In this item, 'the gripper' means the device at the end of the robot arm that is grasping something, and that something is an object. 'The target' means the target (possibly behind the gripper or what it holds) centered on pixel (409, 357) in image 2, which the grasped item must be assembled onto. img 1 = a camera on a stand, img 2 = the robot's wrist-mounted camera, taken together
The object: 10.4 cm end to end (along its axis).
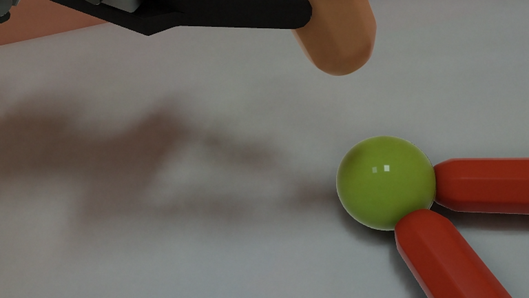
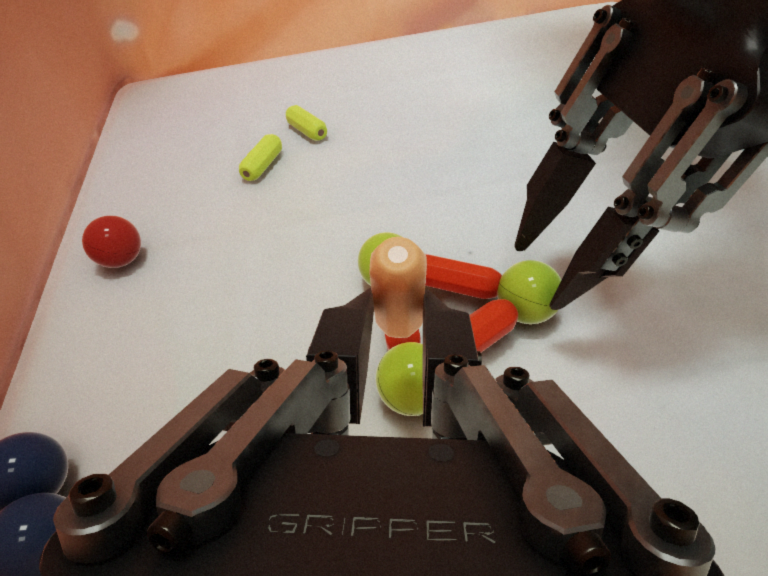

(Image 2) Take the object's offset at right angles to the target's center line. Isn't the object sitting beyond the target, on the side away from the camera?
No

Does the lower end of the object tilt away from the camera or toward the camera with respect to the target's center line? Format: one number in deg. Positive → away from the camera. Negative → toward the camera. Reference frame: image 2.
17

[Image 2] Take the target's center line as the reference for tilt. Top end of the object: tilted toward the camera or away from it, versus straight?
Toward

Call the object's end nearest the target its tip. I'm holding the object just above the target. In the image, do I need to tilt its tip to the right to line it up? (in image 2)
Yes

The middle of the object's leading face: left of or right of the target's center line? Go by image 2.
Left

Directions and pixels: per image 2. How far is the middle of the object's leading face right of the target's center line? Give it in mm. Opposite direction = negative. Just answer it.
-4
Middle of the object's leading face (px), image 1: [379, 123]
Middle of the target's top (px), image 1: [384, 154]
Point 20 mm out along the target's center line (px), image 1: [385, 111]
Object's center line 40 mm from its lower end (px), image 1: [328, 17]
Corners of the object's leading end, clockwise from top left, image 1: [337, 125], [388, 89], [429, 120], [368, 161]
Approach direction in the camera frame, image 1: [0.26, 0.62, 0.74]
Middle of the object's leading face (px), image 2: [400, 346]
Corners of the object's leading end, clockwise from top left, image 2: [366, 345], [401, 316], [433, 348], [398, 379]
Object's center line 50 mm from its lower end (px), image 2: [398, 295]
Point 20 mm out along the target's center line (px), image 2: [407, 329]
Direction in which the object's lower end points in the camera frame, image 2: [0.04, 0.46, 0.89]
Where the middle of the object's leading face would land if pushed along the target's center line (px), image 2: [401, 361]
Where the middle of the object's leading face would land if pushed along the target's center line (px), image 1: [379, 144]
